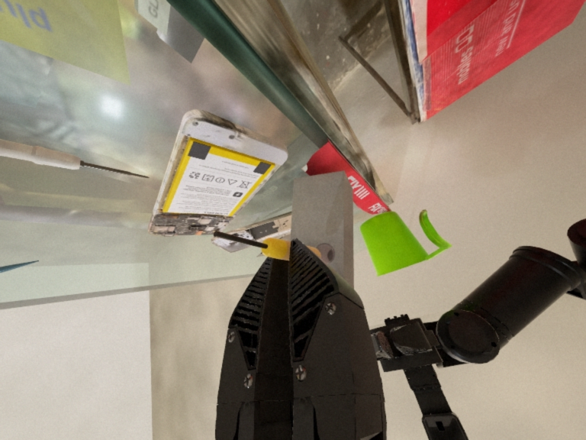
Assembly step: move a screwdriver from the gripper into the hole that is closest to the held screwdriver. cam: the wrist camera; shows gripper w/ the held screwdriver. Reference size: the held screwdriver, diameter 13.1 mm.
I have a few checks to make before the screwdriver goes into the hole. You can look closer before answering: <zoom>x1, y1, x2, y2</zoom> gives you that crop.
<zoom>280, 220, 380, 320</zoom>
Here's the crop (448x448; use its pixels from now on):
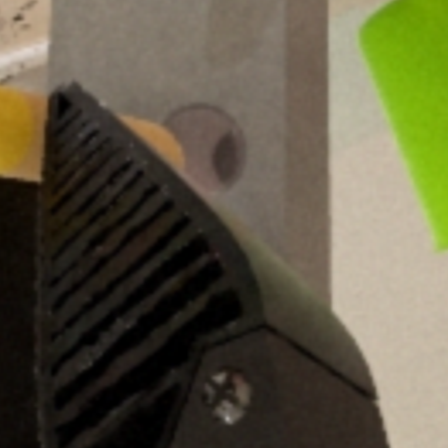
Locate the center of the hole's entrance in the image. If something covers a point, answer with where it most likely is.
(199, 151)
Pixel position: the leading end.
(159, 161)
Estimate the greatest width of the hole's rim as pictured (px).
85
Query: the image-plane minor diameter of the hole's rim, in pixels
81
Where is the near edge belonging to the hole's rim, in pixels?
(240, 158)
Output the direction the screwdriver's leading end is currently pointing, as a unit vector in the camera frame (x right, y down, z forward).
[0.55, 0.24, 0.80]
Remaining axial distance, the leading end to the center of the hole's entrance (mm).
12.2 mm
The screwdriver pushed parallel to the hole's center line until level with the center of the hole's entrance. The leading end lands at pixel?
(179, 164)
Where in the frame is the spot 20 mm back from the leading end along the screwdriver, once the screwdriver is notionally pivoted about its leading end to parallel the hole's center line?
(118, 155)
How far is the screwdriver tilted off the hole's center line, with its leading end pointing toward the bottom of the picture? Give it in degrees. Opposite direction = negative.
0.7
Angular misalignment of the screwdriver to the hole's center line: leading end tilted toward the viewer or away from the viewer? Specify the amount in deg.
7.6 deg toward
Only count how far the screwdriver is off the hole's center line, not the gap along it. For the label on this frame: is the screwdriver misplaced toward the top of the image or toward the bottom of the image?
Bottom
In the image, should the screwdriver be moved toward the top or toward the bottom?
Top
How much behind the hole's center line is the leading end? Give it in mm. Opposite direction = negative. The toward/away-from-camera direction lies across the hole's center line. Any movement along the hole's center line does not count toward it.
3.5
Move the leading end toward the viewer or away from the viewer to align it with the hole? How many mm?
3.5 mm toward
